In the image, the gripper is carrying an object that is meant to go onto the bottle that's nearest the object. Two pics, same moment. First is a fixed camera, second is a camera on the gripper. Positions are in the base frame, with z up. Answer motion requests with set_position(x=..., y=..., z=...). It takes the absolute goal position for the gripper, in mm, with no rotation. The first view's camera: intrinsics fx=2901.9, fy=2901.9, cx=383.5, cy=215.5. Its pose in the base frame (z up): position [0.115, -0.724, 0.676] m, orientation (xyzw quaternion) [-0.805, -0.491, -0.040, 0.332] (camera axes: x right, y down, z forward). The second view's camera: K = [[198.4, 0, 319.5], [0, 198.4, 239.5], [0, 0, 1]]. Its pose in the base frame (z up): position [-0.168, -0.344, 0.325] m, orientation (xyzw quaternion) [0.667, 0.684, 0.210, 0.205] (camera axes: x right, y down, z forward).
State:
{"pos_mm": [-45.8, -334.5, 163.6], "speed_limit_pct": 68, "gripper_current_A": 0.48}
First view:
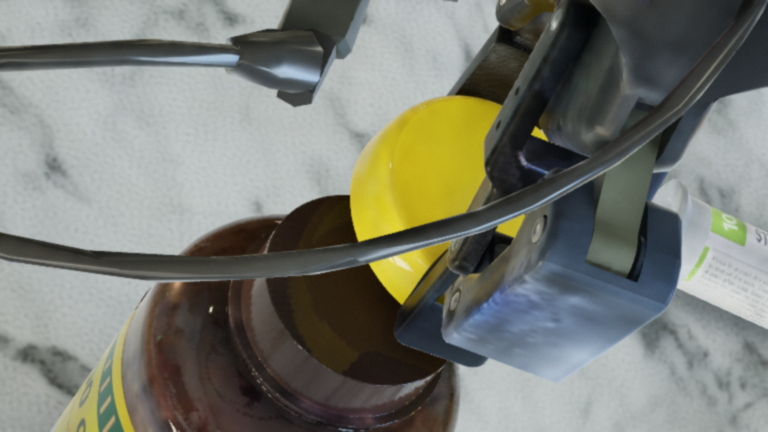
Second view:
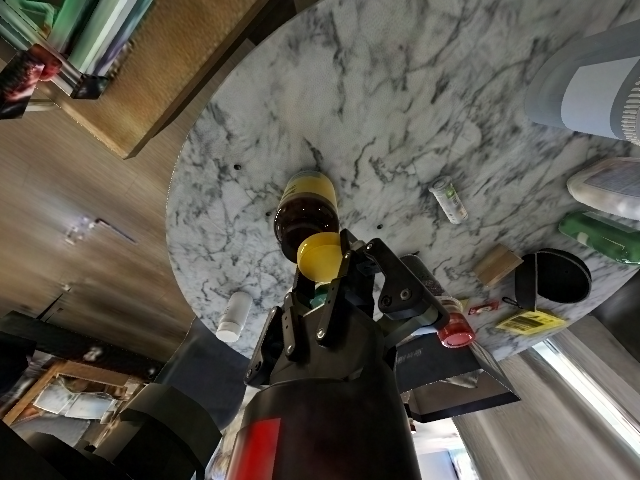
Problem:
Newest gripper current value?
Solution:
0.48 A
